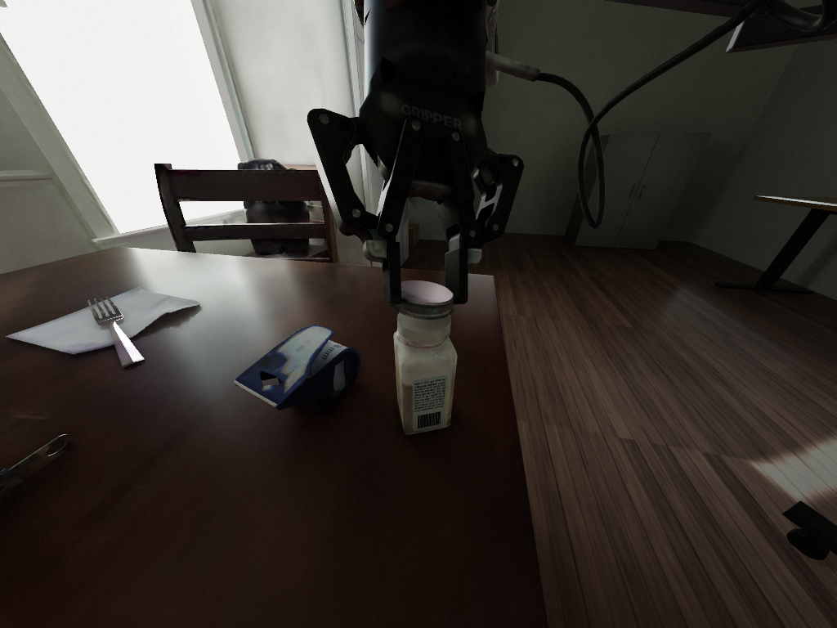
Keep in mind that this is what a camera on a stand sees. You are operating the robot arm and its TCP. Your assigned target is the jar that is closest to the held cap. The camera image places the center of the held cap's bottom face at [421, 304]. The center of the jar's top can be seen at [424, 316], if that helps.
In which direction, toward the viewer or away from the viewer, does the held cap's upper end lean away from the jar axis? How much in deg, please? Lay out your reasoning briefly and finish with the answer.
If it were straight, the held cap would be seen about 61° from end-on
It's seen about 66° from end-on
Its upper end leans 66 - 61 = 5° away from the viewer, so its lower end points toward the viewer
Answer: away, 5 deg

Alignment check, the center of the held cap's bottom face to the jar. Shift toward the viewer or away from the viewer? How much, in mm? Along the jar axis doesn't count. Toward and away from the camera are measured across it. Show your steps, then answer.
Lower end at [421, 304], jar at [424, 316]
Gap along the axis ≈ 9.2 mm
Pushed straight on, it lands at [421, 316]
Its miss has a component of 0.6 px away from the viewer
Scale that way ≈ 0.73 px/mm
Offset = 0.6 / 0.73 = 0.8 mm
Answer: toward, 0.8 mm

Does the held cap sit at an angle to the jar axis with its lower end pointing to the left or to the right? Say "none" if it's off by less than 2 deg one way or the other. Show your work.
Lower end at [421, 304]
10 mm back along its center line: [423, 291]
If it were straight, that would be at [421, 292]
The difference has a component of 1.9 px to the right
At about 1.47 px/mm, that's 1.9 / 1.47 = 1.3 mm
Its upper end leans asin(1.3 / 10) = 7° that way, so its lower end points to the left
Answer: left
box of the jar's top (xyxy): [397, 303, 451, 332]
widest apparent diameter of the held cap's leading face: 64 px
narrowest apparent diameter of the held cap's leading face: 26 px
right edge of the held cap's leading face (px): [453, 308]
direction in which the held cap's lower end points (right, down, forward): [-0.13, 0.89, 0.44]
